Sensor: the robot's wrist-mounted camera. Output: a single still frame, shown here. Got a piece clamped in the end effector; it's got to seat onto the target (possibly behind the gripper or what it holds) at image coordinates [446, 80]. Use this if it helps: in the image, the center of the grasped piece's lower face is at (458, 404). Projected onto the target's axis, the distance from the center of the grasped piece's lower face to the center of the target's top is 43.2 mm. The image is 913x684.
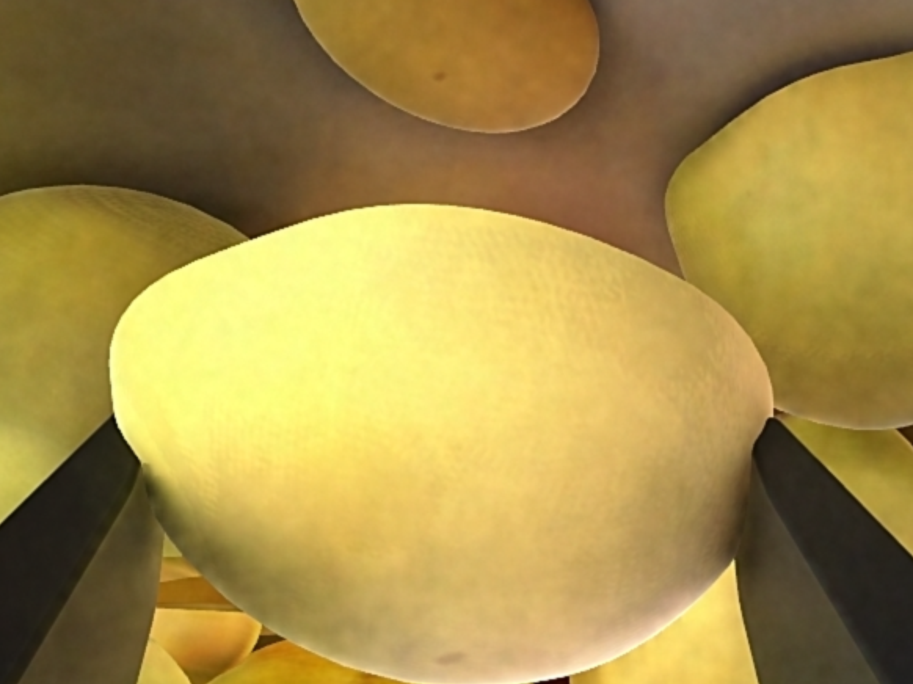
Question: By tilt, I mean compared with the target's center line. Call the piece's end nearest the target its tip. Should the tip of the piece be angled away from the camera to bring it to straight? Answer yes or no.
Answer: yes
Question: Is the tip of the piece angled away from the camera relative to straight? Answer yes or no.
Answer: no
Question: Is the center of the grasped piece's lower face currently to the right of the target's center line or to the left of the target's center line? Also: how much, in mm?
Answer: 0.5 mm right
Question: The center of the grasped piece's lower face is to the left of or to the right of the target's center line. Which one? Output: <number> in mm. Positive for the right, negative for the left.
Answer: +0.5
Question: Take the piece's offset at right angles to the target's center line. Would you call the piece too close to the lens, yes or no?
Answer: No
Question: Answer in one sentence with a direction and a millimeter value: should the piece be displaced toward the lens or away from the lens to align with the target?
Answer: It should be displaced 4.3 mm toward the lens.
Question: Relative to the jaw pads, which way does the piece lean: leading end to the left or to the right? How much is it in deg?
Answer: 1.5 degrees left
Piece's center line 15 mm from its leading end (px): (462, 531)
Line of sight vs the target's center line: 43.4 degrees
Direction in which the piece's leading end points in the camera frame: [-0.09, -0.86, 0.50]
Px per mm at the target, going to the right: 8.7
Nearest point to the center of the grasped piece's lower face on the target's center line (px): (453, 379)
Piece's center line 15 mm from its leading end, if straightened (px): (461, 527)
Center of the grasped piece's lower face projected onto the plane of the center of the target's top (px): (451, 107)
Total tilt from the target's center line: 2.8 degrees
